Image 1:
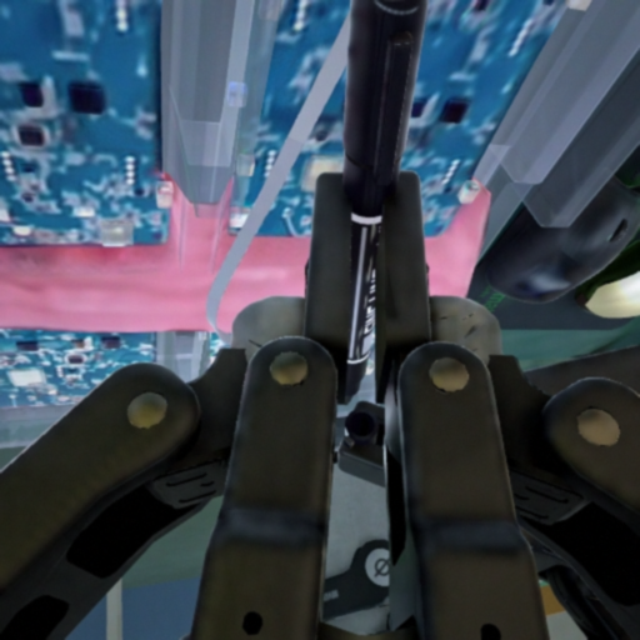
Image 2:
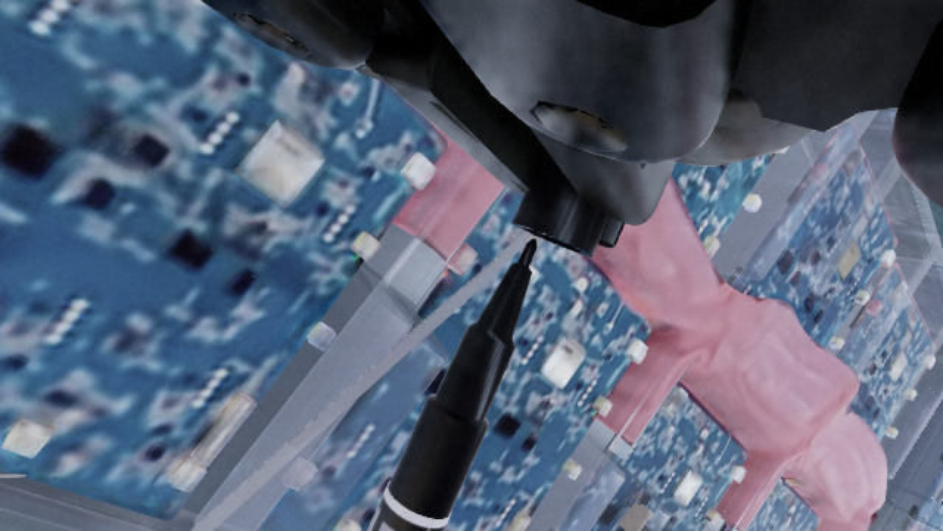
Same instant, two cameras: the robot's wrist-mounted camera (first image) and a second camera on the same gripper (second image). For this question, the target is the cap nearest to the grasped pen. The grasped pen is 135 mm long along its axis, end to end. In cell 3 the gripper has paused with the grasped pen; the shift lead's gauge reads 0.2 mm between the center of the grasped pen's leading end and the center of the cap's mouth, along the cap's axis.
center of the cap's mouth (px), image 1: (362, 424)
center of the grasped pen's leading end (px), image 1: (345, 404)
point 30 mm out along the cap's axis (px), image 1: (368, 385)
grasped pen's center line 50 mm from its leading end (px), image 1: (354, 327)
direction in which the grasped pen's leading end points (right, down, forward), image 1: [0.00, 0.51, 0.86]
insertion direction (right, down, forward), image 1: [0.01, 0.51, 0.86]
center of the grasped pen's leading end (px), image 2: (534, 238)
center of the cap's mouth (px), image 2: (552, 239)
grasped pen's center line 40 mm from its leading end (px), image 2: (419, 497)
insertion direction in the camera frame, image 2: [0.40, -0.92, -0.02]
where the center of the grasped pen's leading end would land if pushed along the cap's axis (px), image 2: (535, 237)
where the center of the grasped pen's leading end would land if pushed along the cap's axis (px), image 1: (345, 404)

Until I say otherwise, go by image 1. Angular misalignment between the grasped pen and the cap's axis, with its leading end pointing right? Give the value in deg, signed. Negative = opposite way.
-0.7

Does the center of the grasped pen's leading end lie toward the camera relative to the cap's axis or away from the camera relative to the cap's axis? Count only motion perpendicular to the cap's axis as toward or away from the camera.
away

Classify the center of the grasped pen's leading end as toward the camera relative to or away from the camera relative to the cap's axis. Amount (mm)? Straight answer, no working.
away, 6.1 mm

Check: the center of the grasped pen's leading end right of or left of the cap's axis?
left

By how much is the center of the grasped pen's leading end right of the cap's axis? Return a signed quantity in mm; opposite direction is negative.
-5.9
